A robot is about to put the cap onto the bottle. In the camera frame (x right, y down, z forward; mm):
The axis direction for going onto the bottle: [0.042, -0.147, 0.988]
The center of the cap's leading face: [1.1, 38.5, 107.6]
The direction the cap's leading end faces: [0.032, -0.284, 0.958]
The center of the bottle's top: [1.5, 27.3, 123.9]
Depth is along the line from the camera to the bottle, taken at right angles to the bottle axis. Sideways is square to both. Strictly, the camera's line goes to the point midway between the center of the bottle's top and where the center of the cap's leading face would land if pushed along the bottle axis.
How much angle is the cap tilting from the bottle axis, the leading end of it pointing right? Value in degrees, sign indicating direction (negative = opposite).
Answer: -1

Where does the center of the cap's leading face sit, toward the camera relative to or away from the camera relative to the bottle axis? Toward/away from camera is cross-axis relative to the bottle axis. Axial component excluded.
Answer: Away

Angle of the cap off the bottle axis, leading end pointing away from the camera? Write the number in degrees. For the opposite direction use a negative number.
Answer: -8

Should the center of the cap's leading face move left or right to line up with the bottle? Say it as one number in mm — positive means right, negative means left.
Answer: -1.0
